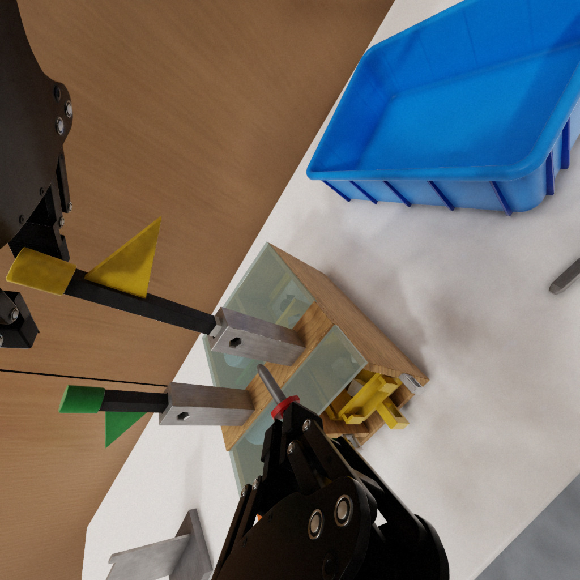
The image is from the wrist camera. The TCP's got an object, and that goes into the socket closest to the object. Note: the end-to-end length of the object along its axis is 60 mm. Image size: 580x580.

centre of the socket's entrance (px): (236, 342)
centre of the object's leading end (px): (259, 365)
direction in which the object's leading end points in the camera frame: [-0.55, -0.62, 0.56]
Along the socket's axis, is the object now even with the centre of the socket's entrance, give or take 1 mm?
no
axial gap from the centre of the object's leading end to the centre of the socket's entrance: 20.4 mm
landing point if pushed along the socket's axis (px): (248, 341)
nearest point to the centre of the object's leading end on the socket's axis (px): (245, 367)
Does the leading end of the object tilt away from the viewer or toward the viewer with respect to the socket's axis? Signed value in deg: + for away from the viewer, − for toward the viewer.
-11
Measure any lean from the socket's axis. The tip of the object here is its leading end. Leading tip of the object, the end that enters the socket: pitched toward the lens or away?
Toward the lens
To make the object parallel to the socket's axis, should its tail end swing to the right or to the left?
left
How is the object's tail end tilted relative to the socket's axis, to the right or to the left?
right
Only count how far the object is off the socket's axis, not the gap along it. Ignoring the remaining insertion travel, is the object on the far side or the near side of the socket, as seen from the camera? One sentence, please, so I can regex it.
It is on the far side.
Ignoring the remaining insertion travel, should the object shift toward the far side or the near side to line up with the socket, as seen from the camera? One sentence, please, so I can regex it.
It should shift toward the near side.
